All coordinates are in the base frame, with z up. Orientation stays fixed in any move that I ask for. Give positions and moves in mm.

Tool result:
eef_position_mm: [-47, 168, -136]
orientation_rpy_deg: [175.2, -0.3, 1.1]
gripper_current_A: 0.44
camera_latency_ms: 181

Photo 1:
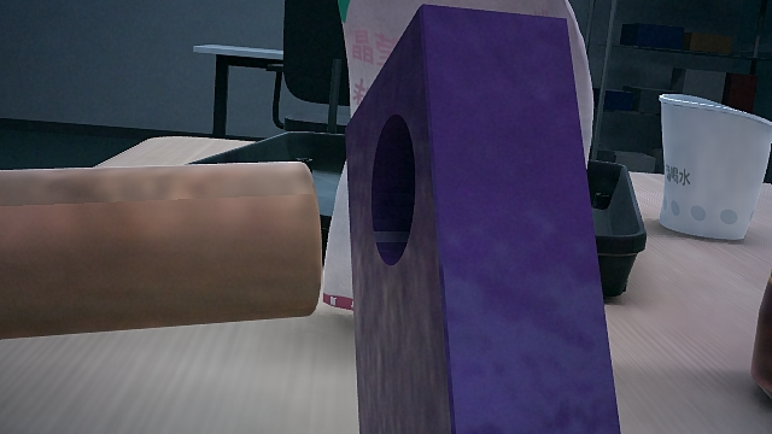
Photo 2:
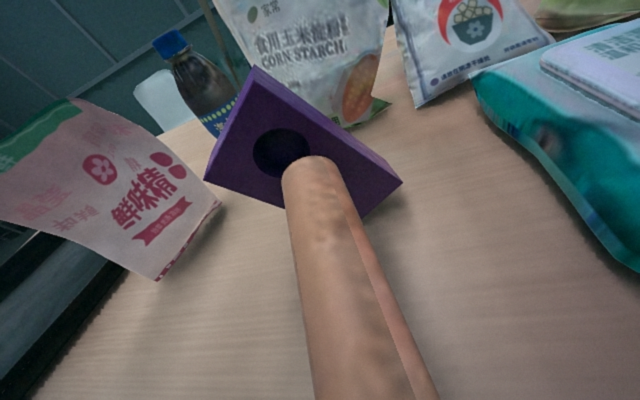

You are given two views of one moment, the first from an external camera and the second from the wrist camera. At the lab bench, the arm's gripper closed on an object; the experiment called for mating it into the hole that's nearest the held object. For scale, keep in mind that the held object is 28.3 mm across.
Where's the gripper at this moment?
[-47, 168, -136]
